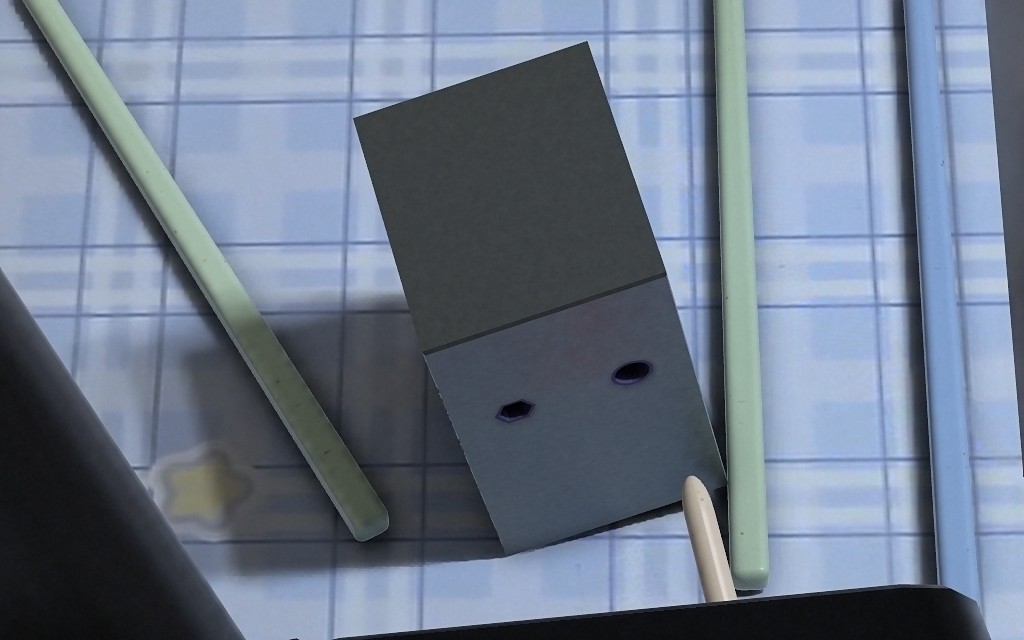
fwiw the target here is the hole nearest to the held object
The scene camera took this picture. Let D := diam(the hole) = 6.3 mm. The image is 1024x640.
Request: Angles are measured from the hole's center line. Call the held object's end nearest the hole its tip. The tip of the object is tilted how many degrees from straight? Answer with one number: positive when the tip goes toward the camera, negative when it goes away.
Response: +12°

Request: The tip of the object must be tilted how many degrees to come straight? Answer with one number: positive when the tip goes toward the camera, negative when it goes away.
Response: -12°

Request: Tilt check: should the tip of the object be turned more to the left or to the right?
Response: left

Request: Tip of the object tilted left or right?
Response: Right

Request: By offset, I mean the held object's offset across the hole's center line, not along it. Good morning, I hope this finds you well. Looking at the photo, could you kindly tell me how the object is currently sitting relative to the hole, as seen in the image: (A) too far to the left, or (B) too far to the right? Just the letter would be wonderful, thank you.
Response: B

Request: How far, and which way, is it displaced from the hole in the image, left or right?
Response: 3.9 mm right

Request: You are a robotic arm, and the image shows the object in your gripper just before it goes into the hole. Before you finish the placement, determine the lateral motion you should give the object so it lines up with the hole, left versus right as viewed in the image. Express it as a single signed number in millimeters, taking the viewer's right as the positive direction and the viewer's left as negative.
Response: -3.9 mm
